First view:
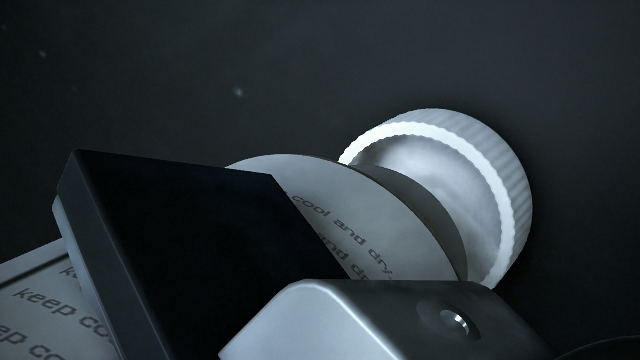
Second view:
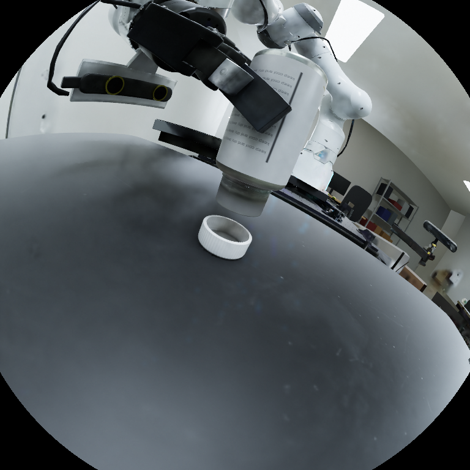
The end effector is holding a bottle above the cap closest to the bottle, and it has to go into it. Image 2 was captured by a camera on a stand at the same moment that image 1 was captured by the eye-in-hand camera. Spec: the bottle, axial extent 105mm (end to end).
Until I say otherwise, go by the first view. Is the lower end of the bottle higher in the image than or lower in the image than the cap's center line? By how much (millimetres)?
lower, 0.7 mm

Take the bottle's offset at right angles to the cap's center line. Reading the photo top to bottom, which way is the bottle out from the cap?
Toward the bottom

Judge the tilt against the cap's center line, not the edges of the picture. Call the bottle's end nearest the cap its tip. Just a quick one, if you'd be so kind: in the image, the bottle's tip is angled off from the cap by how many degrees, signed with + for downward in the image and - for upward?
+2.6°

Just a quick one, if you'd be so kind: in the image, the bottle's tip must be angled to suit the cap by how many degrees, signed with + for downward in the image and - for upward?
-2.6°
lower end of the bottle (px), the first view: [369, 261]
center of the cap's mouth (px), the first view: [414, 220]
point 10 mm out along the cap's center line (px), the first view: [393, 237]
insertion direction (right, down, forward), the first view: [0.48, -0.28, 0.83]
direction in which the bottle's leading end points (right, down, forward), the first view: [0.42, -0.24, 0.87]
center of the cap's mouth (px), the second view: [228, 228]
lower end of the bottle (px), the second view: [238, 204]
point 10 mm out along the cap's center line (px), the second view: [233, 217]
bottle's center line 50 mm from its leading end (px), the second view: [264, 138]
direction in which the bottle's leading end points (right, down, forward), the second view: [-0.32, 0.81, 0.48]
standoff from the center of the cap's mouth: 20.4 mm
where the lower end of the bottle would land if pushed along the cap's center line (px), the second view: [228, 228]
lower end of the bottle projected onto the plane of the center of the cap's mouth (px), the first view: [414, 223]

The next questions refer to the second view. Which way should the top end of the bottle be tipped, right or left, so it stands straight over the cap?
It should be tipped right.
